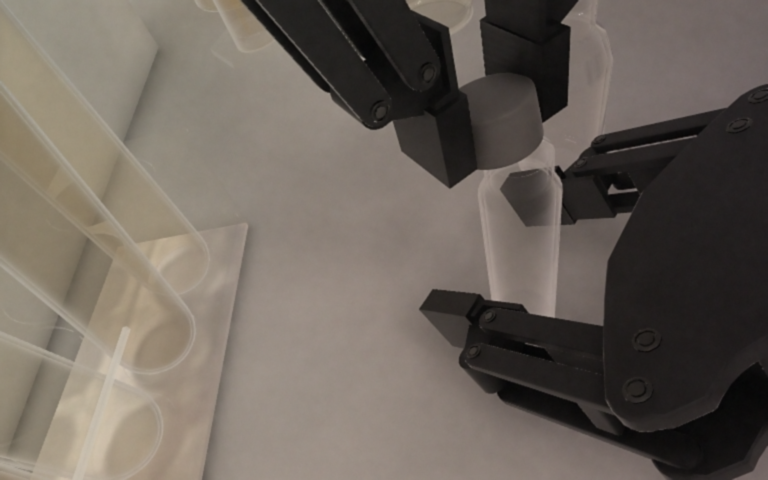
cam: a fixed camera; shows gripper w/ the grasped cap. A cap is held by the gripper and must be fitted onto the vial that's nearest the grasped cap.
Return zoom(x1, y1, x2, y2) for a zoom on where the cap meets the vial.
zoom(430, 50, 610, 230)
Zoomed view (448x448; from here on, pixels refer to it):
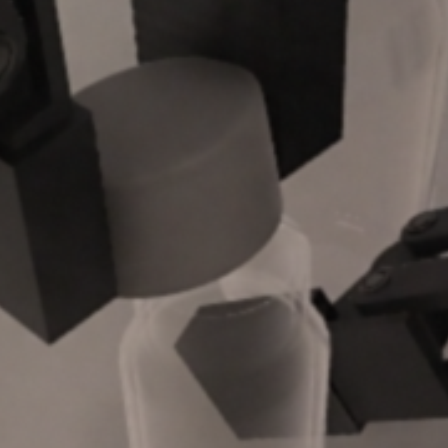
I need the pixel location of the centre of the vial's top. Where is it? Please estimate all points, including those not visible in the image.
(218, 249)
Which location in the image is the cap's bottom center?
(170, 233)
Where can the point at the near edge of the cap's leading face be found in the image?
(170, 299)
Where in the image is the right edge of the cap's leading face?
(286, 206)
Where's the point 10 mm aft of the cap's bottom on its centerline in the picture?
(146, 137)
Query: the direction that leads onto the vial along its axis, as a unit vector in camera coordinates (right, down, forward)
[0.24, 0.60, 0.76]
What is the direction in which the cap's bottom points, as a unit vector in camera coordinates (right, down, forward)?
[0.35, 0.71, 0.61]
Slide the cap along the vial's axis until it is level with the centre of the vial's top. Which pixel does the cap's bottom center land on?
(172, 256)
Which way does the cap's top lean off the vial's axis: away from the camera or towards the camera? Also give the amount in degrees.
away, 10°
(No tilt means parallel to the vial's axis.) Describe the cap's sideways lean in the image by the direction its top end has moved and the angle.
Left, 8°
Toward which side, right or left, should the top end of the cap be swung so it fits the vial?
right
